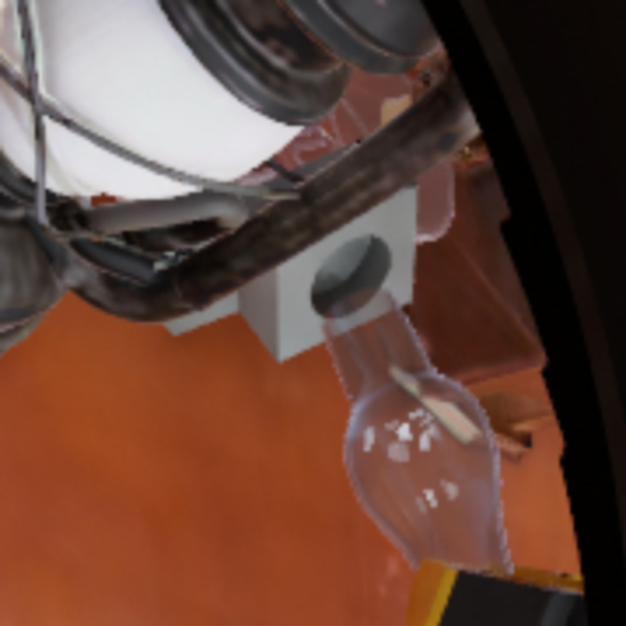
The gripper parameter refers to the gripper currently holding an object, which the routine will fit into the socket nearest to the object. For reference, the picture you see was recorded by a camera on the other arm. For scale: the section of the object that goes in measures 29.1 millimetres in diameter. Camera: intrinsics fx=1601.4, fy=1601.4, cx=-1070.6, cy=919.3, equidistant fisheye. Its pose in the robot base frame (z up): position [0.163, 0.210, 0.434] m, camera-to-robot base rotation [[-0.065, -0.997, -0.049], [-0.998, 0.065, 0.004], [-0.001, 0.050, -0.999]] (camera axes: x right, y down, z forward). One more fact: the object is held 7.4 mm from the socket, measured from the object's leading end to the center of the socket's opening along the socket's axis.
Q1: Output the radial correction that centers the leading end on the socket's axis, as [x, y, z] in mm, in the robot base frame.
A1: [3.7, 1.9, 5.7]
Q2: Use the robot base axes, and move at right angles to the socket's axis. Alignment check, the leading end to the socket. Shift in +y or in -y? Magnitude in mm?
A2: 2 mm +y
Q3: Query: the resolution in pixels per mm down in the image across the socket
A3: 3.0
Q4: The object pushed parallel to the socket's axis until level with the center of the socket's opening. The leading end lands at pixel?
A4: (344, 295)
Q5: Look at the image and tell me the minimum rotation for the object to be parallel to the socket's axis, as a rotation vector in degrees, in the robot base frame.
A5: [0, 14, 0]
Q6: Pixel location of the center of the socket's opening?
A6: (351, 277)
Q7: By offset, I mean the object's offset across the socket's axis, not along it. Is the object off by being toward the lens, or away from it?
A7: Away from the lens, 5 mm.
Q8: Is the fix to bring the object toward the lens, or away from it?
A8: Toward the lens, 5 mm.
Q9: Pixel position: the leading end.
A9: (357, 312)
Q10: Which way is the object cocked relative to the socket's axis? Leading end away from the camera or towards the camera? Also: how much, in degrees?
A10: 6° towards
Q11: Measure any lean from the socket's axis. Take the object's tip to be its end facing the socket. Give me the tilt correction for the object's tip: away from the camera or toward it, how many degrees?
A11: Away from the camera, 6°
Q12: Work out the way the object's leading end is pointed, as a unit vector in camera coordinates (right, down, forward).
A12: [-0.06, -0.96, 0.28]
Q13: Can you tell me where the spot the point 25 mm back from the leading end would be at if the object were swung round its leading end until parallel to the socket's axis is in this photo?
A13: (402, 371)
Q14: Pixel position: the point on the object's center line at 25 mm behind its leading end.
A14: (391, 384)
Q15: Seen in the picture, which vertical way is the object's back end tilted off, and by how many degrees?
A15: Down, 13°
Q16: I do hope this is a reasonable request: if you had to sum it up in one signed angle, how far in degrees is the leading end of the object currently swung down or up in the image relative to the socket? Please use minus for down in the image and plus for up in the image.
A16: +13°
